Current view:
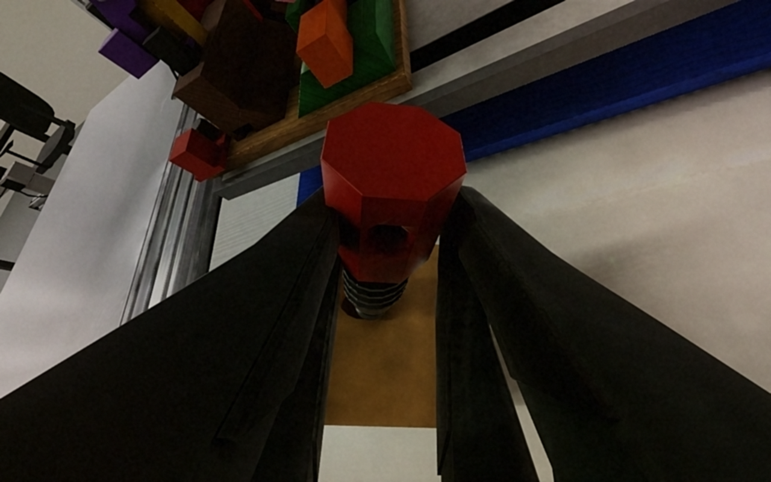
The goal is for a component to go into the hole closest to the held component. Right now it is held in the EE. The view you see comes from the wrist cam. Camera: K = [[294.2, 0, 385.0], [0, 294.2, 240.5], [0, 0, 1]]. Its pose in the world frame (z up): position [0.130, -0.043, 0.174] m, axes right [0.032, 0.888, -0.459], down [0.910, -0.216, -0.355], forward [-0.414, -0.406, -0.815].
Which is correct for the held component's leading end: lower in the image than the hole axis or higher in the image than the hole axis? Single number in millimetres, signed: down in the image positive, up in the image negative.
6

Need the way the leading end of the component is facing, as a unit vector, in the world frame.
[0.15, -0.54, -0.83]

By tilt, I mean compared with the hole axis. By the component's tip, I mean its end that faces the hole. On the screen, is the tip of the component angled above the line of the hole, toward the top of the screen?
No

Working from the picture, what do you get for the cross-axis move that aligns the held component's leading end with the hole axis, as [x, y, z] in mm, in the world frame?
[-5.8, -2.4, 1.5]

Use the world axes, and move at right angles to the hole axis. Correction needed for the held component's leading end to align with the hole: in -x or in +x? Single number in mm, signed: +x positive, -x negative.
-6

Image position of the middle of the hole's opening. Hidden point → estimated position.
[363, 292]

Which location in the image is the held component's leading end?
[370, 305]

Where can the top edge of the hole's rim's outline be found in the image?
[364, 267]

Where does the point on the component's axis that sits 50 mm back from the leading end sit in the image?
[381, 233]

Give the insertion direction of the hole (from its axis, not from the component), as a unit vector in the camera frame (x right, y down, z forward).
[-0.08, 0.42, 0.91]

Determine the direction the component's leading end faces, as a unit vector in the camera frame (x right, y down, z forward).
[-0.10, 0.54, 0.83]

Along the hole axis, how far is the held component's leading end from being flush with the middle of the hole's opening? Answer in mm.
Unclear when looking along the axis: probably 0 to 6 mm. A look from the side would settle it.

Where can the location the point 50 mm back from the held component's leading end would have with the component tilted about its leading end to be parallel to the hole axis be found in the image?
[378, 260]

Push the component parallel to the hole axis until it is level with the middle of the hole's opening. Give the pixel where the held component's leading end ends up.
[370, 306]

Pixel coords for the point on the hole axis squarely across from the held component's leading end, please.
[363, 291]
